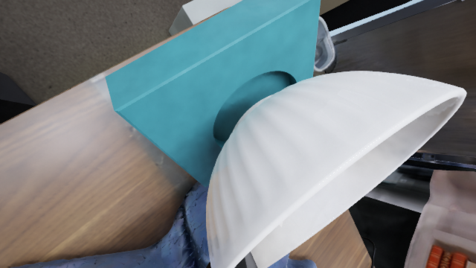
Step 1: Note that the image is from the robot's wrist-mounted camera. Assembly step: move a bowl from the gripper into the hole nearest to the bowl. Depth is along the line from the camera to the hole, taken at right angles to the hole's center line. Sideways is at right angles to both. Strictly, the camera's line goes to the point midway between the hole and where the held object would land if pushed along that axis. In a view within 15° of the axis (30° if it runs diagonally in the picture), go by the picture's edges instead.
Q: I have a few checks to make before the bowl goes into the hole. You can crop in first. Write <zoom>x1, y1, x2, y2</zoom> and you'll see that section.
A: <zoom>160, 0, 410, 250</zoom>
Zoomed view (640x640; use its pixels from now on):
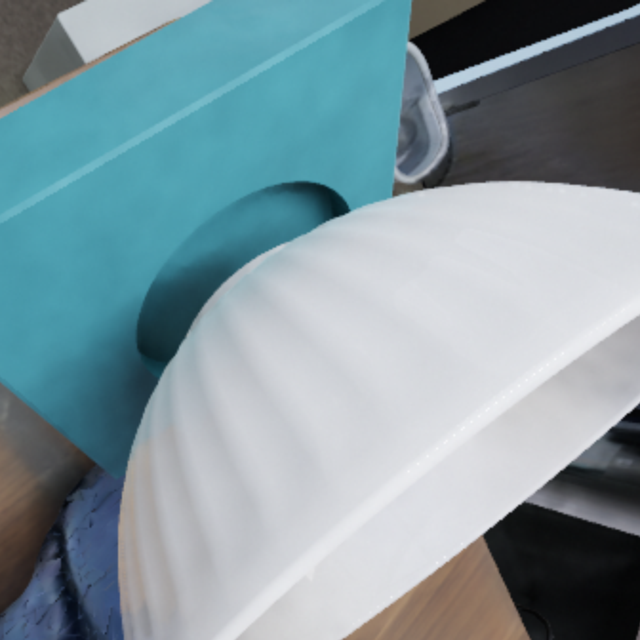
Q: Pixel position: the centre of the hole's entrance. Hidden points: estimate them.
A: (251, 296)
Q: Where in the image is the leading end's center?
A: (270, 325)
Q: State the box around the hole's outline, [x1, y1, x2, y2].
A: [136, 181, 353, 385]
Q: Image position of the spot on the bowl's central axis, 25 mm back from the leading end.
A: (328, 390)
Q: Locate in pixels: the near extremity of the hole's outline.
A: (194, 230)
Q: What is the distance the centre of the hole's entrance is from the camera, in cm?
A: 16.9 cm
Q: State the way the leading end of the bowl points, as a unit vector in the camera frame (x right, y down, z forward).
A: [-0.50, -0.66, 0.56]
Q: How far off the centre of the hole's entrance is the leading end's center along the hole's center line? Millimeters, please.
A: 20.4 mm
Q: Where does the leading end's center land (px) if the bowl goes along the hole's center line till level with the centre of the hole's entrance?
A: (230, 280)
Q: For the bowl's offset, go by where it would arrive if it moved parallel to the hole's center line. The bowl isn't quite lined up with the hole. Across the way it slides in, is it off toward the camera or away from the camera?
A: toward
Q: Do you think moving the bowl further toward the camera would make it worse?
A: Yes
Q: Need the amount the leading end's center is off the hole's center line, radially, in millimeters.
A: 13.8
